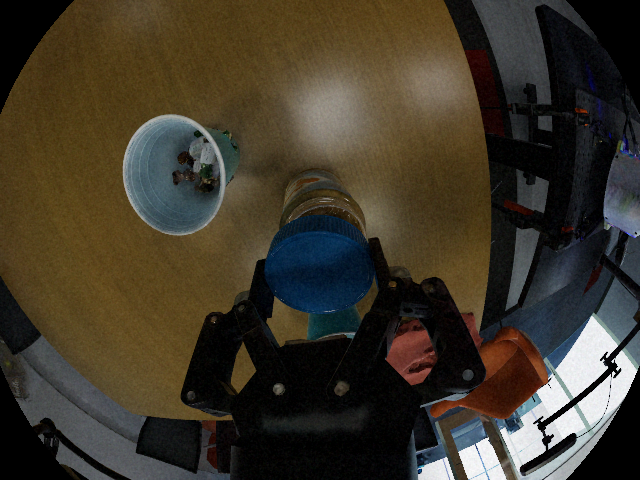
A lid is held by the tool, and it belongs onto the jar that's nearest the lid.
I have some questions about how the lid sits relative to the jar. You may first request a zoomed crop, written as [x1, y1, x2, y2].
[200, 140, 380, 320]
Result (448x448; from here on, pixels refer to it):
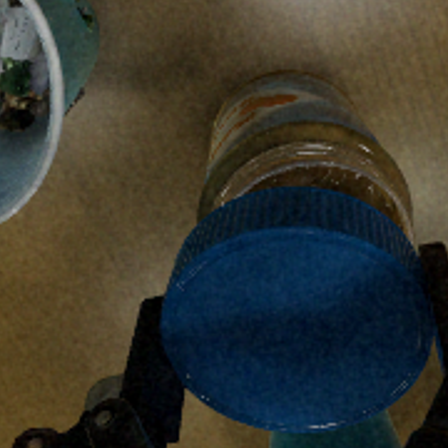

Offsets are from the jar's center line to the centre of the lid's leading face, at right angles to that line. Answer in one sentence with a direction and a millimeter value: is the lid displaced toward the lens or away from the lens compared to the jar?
It is displaced 1.9 mm away from the lens.

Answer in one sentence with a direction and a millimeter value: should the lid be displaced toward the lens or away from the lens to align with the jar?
It should be displaced 1.9 mm toward the lens.

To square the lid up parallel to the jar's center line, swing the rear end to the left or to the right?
right

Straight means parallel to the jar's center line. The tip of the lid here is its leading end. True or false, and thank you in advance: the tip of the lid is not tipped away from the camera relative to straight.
True

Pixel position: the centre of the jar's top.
(313, 259)

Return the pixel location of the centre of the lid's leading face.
(297, 300)

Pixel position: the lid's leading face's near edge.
(273, 186)

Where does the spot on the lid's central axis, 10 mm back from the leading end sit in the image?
(296, 322)

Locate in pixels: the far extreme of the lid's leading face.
(316, 388)

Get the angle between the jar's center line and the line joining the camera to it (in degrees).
29.4

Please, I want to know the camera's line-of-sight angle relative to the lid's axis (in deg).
37.8

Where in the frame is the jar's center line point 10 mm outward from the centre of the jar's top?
(317, 275)

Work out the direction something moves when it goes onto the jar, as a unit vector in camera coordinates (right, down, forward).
[-0.08, -0.46, 0.88]

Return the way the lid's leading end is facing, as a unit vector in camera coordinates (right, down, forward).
[0.02, -0.54, 0.84]

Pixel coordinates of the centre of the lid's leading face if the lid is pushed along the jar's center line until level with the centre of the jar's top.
(292, 268)

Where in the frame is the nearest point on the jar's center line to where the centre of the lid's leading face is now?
(320, 290)

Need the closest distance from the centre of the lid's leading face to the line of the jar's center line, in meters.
0.0071
